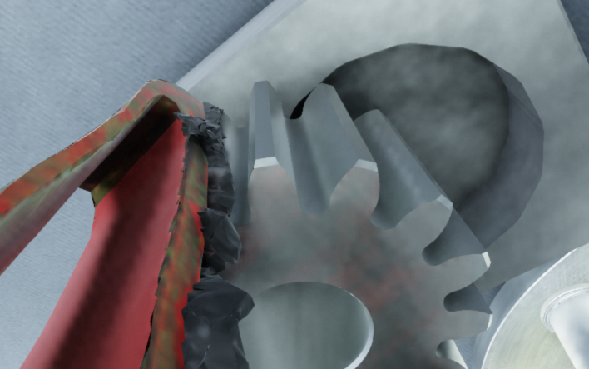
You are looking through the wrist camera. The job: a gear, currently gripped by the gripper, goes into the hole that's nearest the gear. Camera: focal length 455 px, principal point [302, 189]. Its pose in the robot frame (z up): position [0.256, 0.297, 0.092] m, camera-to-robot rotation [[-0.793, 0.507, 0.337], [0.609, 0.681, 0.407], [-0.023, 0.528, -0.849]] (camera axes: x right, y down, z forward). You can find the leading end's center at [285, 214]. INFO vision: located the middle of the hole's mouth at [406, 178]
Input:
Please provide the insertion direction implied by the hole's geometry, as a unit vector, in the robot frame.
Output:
[0.00, 0.00, -1.00]
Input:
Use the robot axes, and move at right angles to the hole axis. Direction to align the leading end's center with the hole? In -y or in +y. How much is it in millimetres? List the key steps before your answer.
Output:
Move right ≈ 20.0 mm, along [-0.87, 0.48, 0.00]
Move away from the camera ≈ 1.6 mm, along [0.48, 0.87, 0.00]
y: 20.0 × 0.48 + 1.6 × 0.87 = 11.0 mm
Final answer: +y, 11.0 mm
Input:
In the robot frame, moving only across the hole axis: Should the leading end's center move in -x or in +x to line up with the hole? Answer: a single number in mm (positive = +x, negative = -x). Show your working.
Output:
Move right ≈ 20.0 mm, along [-0.87, 0.48, 0.00]
Move away from the camera ≈ 1.6 mm, along [0.48, 0.87, 0.00]
x: 20.0 × -0.87 + 1.6 × 0.48 = -16.6 mm
Final answer: -16.6
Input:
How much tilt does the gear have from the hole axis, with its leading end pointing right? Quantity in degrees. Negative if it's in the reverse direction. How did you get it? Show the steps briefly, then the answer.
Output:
Leading end at [285, 214]
20 mm back along its center line: [295, 303]
If it were straight, that would be at [275, 311]
The difference has a component of 21.1 px right
At about 8.43 px/mm, that's 21.1 / 8.43 = 2.5 mm
Its tail end leans asin(2.5 / 20) = 7° that way, so its leading end points left
Final answer: -7
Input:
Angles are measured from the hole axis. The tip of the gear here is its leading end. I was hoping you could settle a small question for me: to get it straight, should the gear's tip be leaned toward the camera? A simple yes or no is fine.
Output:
Yes
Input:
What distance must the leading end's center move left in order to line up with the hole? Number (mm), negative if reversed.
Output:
-20.0
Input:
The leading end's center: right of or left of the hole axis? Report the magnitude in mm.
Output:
left, 20.0 mm
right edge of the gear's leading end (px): [419, 190]
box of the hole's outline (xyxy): [275, 43, 543, 276]
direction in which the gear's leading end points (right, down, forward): [-0.09, -0.47, 0.88]
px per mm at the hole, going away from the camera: 5.1
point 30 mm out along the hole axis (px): [450, 311]
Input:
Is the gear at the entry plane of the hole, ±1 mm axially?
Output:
no
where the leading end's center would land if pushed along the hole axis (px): [288, 183]
